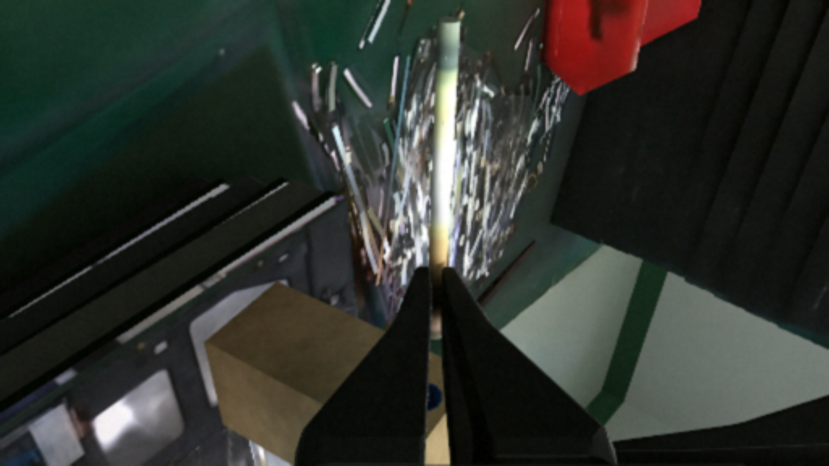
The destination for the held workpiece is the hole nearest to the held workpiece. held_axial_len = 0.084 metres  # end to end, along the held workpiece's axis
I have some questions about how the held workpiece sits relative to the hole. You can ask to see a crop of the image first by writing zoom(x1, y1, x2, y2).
zoom(300, 150, 570, 420)
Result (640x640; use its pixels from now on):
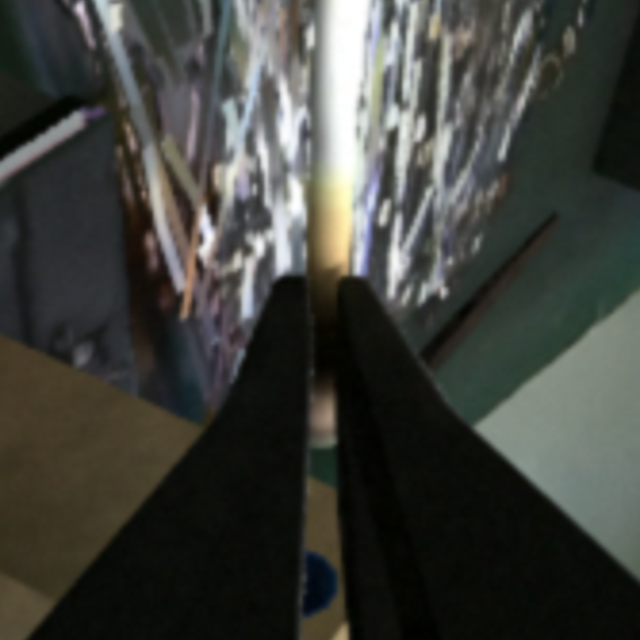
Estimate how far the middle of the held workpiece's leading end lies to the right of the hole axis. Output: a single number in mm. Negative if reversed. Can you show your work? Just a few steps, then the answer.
Leading end at (319, 434), hole at (293, 582)
Gap along the axis ≈ 25.9 mm
Pushed straight in, it lands at (314, 585)
Its miss has a component of 20.4 px right
Scale that way ≈ 8.13 px/mm
Offset = 20.4 / 8.13 = 2.5 mm
Answer: 2.5
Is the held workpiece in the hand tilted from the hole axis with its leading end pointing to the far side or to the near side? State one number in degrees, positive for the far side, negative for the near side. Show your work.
Leading end at (319, 434)
50 mm back along its center line: (337, 37)
If it were straight, that would be at (332, 64)
The difference has a component of 28.7 px to the far side
At about 5.5 px/mm, that's 28.7 / 5.5 = 5.2 mm
Its rear end leans asin(5.2 / 50) = 6° that way, so its leading end points to the near side
Answer: -6
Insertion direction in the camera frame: [-0.01, 0.80, 0.60]
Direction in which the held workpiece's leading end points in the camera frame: [-0.02, 0.86, 0.52]
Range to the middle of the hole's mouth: 21.7 cm
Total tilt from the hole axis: 6 deg
